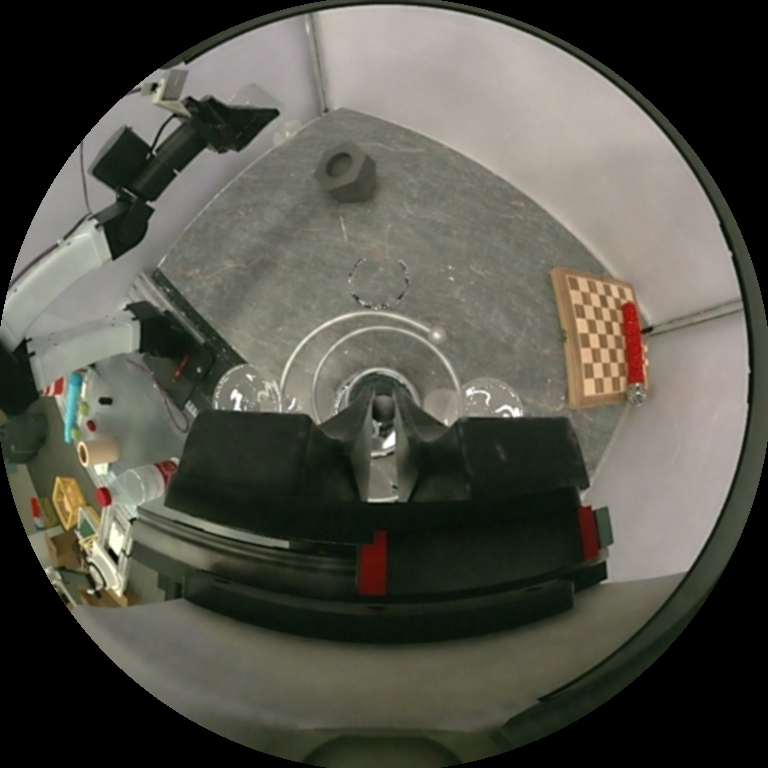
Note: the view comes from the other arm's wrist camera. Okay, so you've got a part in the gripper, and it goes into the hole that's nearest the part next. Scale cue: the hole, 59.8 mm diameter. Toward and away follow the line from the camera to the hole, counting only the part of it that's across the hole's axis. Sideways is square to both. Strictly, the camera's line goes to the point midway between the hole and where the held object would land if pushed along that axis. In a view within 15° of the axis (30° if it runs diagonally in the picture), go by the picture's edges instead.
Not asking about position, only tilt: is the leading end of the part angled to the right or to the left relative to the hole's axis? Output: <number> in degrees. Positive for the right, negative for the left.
-5

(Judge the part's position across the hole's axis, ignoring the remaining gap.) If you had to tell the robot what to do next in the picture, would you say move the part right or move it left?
I'd say move it right.

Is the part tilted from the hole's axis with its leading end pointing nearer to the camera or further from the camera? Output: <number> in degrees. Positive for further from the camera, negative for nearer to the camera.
-2

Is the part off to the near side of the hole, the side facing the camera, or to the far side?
far
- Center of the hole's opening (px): (338, 164)
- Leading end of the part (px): (287, 132)
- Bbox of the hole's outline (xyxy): [325, 152, 352, 177]
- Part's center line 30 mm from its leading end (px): (276, 124)
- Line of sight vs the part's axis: 57 degrees
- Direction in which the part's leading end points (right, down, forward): [0.34, -0.19, 0.92]
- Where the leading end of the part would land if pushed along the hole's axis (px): (328, 159)
